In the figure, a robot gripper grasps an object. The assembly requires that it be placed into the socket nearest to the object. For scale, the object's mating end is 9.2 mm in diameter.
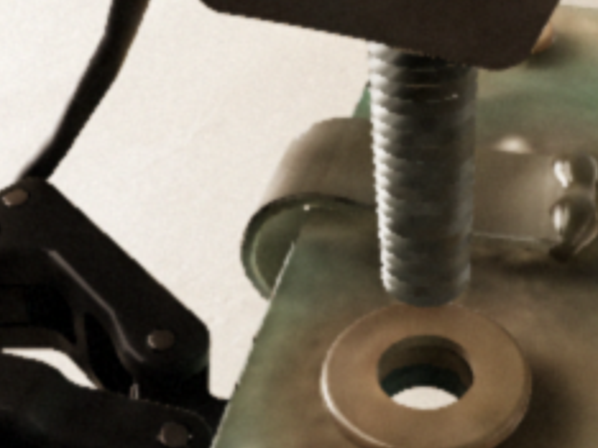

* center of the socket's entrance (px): [425, 370]
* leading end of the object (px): [426, 279]
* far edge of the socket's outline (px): [425, 334]
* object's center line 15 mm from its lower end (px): [424, 170]
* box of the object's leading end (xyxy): [383, 248, 469, 312]
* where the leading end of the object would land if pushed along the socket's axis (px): [426, 353]
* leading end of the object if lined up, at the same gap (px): [425, 296]
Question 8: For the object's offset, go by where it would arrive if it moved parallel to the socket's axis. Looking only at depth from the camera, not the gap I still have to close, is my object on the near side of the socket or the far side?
It's on the far side.
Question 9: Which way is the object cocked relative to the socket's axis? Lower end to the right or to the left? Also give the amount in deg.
right, 1°
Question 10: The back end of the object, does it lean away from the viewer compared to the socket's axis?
no
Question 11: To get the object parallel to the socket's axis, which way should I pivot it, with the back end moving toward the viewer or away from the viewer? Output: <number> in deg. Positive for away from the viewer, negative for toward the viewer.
6
